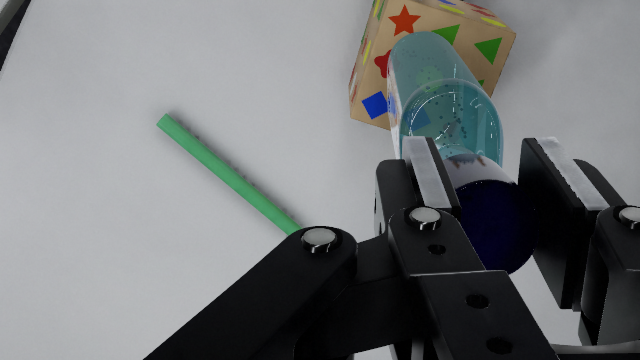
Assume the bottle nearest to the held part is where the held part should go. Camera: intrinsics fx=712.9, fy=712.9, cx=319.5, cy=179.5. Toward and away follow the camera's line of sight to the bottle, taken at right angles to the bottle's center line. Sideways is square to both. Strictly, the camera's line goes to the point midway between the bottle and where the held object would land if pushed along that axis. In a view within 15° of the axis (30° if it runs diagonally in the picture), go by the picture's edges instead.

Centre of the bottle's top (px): (456, 171)
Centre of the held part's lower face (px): (465, 196)
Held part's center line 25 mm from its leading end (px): (485, 230)
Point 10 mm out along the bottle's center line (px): (460, 184)
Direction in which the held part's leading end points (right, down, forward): [0.03, -0.26, 0.96]
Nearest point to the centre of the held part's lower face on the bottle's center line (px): (473, 219)
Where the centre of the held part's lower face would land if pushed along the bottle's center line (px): (448, 151)
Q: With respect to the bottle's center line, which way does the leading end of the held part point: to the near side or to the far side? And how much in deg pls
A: Far side, 7°
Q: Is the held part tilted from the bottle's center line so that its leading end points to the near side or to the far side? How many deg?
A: Far side, 7°
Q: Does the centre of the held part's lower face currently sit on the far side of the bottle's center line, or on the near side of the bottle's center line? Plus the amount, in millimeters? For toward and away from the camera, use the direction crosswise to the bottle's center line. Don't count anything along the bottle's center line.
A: Near side, 7 mm
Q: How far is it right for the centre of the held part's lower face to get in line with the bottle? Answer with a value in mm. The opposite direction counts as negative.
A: 0
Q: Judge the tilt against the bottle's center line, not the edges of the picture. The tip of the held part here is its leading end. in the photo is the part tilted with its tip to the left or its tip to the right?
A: left
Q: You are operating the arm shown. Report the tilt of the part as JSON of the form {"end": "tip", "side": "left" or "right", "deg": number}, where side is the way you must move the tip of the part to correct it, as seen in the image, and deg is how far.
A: {"end": "tip", "side": "right", "deg": 3}
